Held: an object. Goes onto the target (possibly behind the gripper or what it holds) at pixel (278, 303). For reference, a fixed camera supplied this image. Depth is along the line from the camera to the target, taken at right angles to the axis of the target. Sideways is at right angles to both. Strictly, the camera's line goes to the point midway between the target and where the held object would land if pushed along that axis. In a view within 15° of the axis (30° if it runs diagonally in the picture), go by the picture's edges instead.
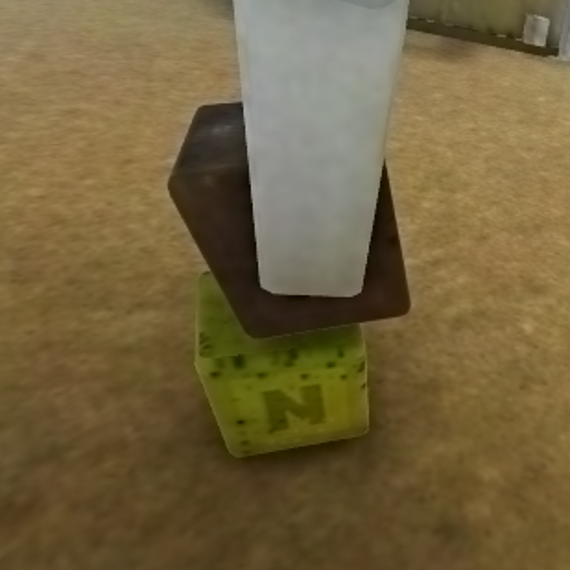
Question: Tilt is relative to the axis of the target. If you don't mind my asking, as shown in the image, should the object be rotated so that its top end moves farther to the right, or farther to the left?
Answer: Its top end should move 10.4° farther to the right.
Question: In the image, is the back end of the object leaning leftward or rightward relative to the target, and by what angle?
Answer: Leftward, 10.4°
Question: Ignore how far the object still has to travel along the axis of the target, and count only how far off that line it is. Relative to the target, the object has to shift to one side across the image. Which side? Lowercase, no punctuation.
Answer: left
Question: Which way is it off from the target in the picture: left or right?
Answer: Right
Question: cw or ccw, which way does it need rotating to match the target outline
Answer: ccw
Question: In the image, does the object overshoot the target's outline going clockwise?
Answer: Yes.
